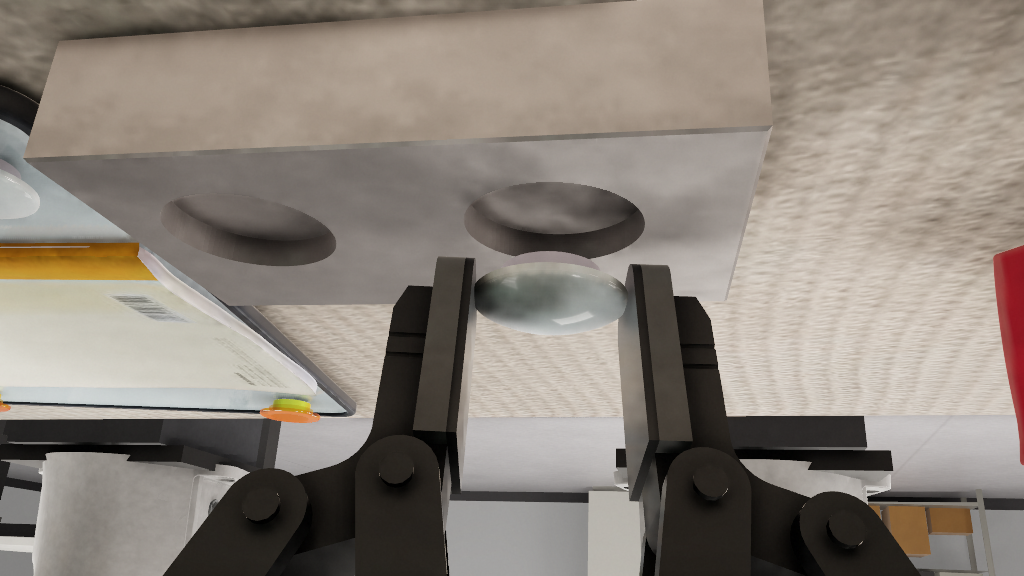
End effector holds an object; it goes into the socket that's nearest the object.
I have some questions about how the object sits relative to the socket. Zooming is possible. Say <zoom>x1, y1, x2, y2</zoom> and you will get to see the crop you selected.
<zoom>450, 110, 770, 430</zoom>
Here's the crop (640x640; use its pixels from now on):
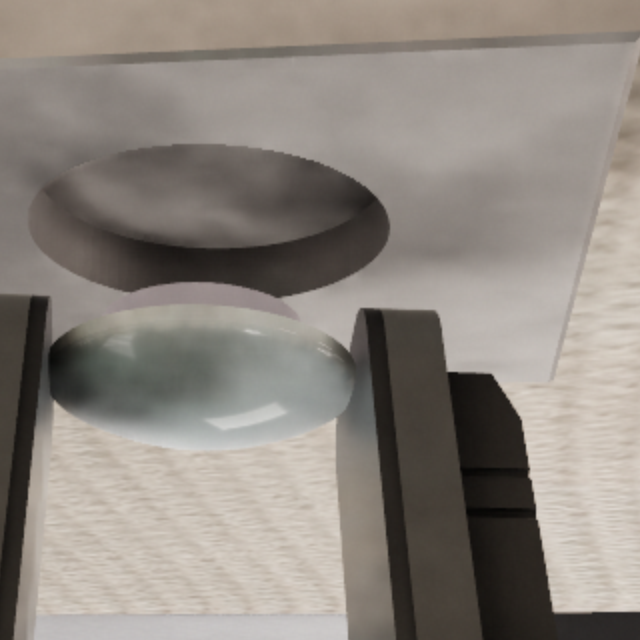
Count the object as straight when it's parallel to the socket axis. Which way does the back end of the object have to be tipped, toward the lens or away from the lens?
Away from the lens
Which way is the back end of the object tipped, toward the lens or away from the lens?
Toward the lens
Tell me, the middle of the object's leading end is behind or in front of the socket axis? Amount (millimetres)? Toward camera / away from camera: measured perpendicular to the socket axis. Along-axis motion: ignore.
behind, 0.8 mm
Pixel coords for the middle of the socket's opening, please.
[207, 231]
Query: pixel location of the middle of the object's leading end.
[201, 327]
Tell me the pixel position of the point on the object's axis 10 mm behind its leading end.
[198, 425]
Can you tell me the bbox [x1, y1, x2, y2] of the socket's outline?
[27, 144, 389, 302]
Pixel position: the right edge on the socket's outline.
[388, 236]
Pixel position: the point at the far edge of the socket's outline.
[204, 302]
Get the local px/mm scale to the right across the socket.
10.3
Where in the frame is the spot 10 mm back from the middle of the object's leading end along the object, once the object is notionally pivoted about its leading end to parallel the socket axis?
[198, 427]
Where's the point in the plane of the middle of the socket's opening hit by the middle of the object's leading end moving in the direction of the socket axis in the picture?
[204, 234]
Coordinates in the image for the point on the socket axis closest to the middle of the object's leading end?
[204, 325]
